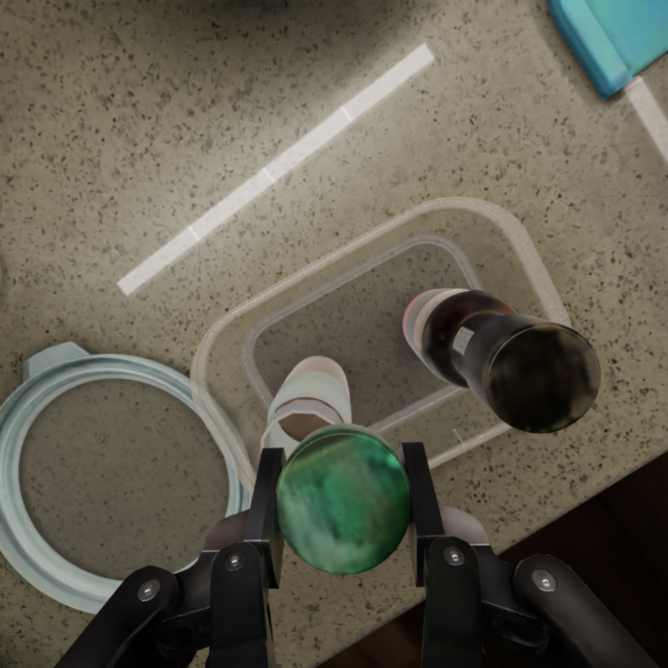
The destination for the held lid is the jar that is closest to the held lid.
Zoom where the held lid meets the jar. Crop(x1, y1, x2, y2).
crop(140, 310, 450, 620)
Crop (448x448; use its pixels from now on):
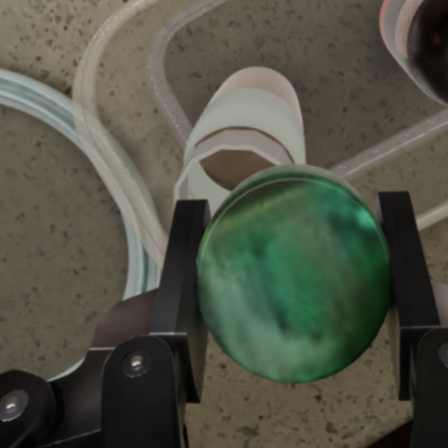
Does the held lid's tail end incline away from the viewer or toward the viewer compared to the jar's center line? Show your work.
If it were straight, the held lid would be seen about 28° from end-on
It's seen about 13° from end-on
Its tail end leans 28 - 13 = 15° toward the viewer, so its leading end points away from the viewer
So: Toward
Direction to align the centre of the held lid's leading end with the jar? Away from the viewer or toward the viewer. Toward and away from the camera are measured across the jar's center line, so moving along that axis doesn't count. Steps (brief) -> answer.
Leading end at (294, 255), jar at (235, 204)
Gap along the axis ≈ 33.1 mm
Pushed straight on, it lands at (295, 198)
Its miss has a component of 14.2 px toward the viewer
Scale that way ≈ 3.33 px/mm
Offset = 14.2 / 3.33 = 4.3 mm
So: Away
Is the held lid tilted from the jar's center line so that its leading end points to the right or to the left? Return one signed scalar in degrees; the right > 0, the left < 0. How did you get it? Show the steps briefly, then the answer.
Leading end at (294, 255)
10 mm back along its center line: (293, 267)
If it were straight, that would be at (294, 279)
The difference has a component of 2.1 px to the left
At about 4.65 px/mm, that's 2.1 / 4.65 = 0.5 mm
Its tail end leans asin(0.5 / 10) = 3° that way, so its leading end points to the right
So: 3
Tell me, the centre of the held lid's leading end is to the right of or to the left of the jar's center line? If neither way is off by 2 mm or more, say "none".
Right
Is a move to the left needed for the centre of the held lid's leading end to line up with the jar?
Yes
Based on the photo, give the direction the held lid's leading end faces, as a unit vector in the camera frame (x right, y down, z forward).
[0.04, 0.12, 0.99]
